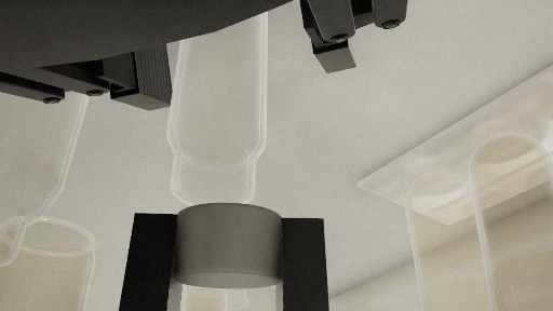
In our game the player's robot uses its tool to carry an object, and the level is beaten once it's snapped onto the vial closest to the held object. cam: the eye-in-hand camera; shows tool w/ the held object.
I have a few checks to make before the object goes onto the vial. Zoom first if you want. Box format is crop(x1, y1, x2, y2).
crop(150, 141, 320, 311)
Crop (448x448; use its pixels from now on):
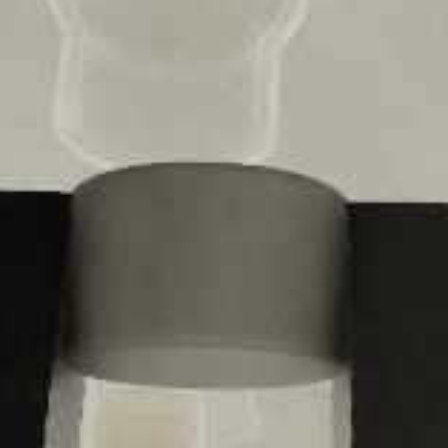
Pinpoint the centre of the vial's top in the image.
(165, 146)
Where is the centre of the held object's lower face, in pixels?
(210, 199)
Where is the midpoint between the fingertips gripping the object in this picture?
(210, 245)
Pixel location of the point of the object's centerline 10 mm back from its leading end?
(203, 339)
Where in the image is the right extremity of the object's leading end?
(350, 206)
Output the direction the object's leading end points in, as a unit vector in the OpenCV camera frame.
[0.01, -0.92, 0.38]
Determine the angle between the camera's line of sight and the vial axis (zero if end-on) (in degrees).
60.0°
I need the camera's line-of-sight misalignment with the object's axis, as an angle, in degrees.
74.5°
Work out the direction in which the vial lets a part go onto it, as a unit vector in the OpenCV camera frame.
[-0.01, -0.82, 0.57]
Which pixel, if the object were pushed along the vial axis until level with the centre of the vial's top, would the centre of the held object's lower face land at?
(212, 164)
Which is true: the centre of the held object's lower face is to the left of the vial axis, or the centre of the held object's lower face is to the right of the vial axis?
right
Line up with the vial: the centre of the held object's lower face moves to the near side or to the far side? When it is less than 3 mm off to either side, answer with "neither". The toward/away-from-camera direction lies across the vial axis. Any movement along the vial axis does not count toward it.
neither
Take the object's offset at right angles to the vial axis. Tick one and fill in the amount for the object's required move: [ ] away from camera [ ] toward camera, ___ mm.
Toward camera, 2.2 mm
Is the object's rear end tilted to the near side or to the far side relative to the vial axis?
far side
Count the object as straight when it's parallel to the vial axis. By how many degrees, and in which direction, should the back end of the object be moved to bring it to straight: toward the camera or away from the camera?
12.4°, toward the camera
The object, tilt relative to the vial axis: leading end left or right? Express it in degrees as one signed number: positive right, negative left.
-0.3
